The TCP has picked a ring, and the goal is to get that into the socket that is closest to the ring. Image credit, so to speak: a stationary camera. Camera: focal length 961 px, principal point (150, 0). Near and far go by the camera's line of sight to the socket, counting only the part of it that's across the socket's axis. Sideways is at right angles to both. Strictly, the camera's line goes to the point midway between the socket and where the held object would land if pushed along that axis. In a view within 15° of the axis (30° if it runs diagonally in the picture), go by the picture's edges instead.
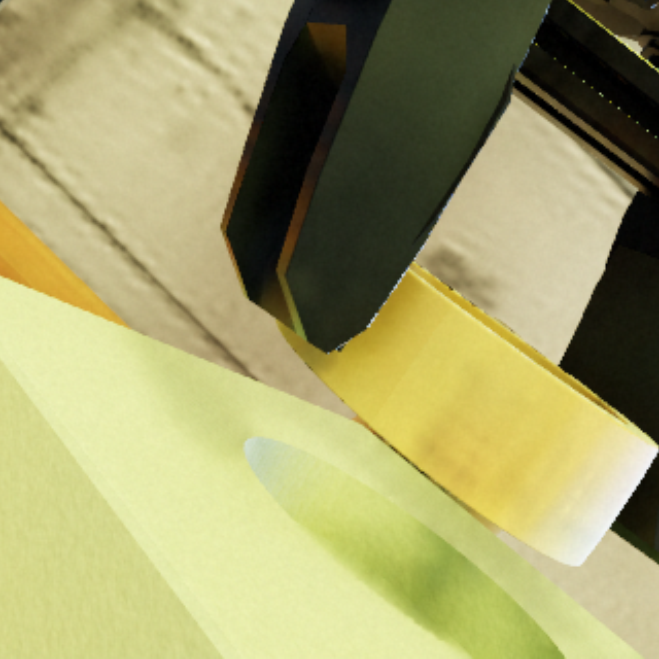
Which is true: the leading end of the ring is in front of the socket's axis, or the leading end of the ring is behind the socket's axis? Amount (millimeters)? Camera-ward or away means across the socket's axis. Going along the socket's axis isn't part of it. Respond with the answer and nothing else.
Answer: in front, 3.0 mm
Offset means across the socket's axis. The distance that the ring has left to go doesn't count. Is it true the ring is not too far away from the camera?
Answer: Yes
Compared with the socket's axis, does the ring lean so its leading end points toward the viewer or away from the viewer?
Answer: away
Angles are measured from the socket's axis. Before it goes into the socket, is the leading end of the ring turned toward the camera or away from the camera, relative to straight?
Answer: away
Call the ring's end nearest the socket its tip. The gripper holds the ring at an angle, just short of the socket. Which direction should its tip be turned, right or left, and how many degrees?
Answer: Right, 6 degrees
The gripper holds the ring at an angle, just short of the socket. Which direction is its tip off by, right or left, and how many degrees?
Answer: Left, 6 degrees
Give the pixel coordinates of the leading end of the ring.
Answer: (418, 426)
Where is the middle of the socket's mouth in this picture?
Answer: (400, 550)
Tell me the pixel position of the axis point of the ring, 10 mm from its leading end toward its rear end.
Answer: (466, 356)
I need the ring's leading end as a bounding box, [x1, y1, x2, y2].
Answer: [274, 313, 581, 567]
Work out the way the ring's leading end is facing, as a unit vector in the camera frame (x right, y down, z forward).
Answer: [-0.58, 0.82, -0.03]
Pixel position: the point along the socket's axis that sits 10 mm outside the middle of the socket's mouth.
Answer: (441, 472)
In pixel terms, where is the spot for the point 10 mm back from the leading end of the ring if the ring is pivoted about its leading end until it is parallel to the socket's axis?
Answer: (459, 350)
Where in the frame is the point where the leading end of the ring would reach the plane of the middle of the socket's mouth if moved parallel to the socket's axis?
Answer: (362, 529)
